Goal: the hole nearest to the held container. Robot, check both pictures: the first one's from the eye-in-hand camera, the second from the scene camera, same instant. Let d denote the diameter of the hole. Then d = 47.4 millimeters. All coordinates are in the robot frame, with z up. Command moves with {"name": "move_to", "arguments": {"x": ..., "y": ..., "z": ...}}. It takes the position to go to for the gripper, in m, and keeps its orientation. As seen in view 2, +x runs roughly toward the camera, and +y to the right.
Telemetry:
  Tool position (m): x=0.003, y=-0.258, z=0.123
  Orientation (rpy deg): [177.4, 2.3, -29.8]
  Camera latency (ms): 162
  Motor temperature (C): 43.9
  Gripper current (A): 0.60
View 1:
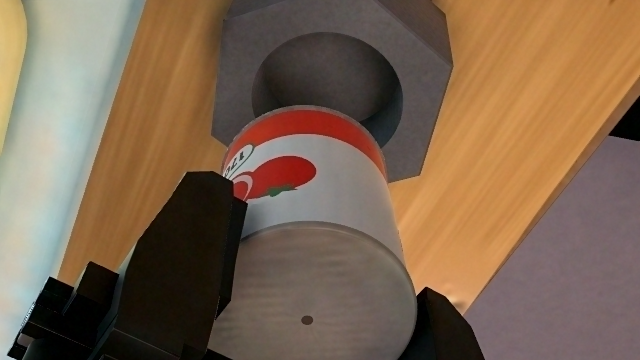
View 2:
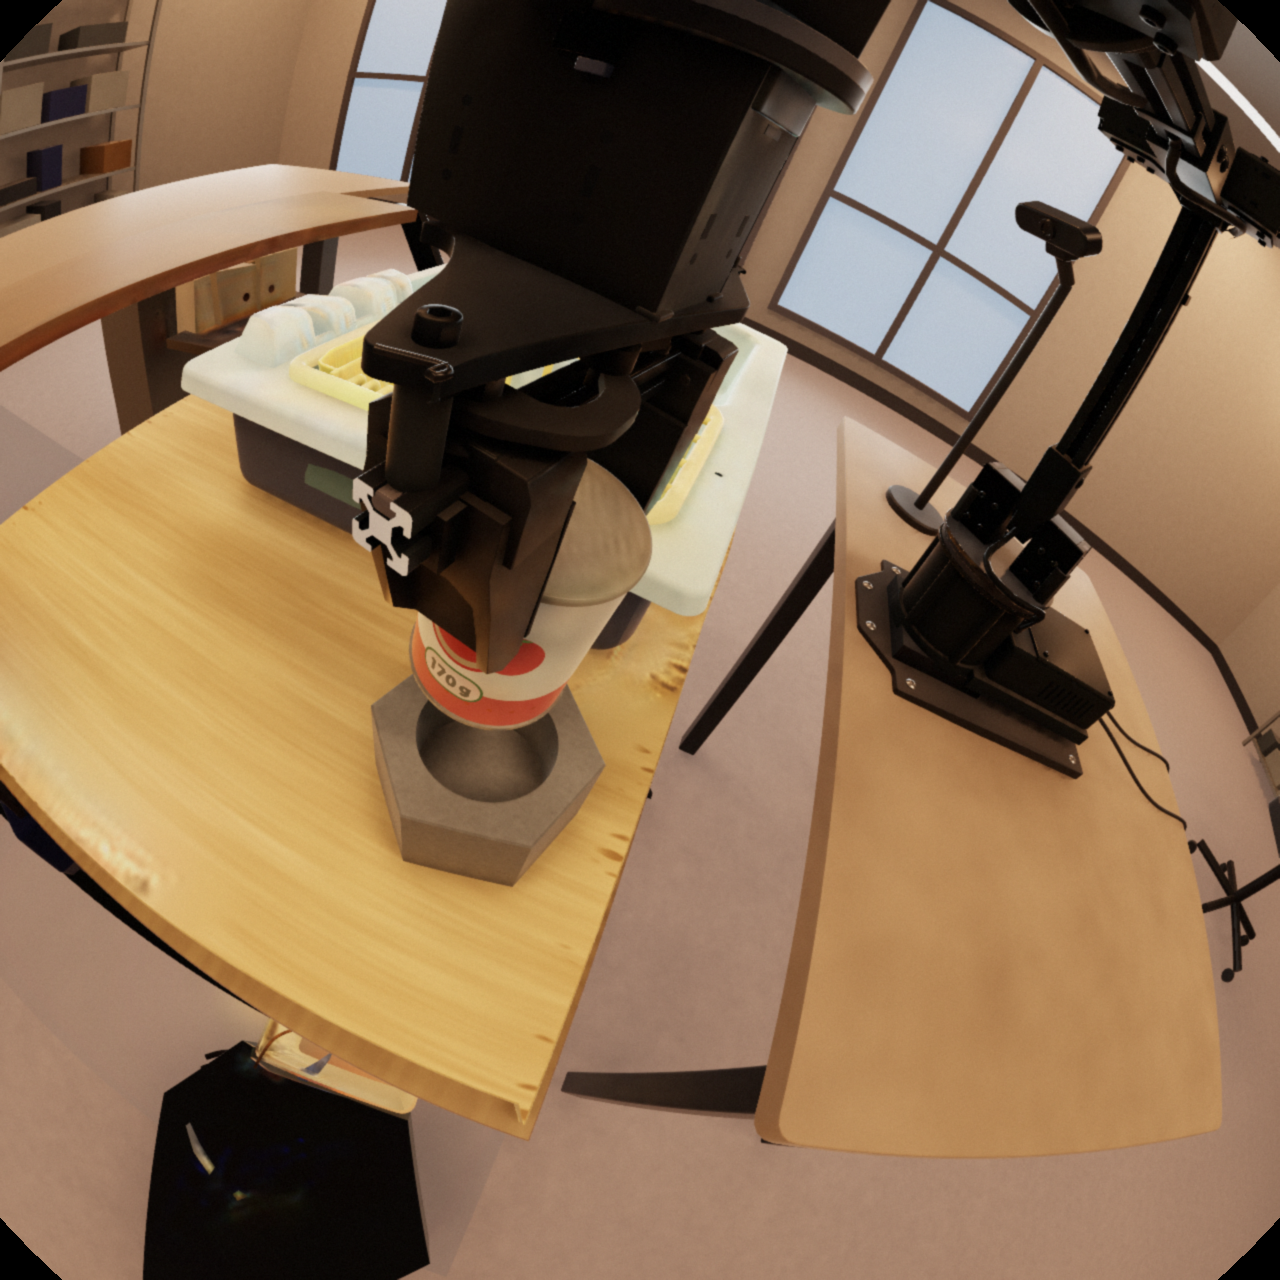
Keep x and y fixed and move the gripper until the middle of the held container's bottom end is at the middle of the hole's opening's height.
{"name": "move_to", "arguments": {"x": 0.003, "y": -0.258, "z": 0.086}}
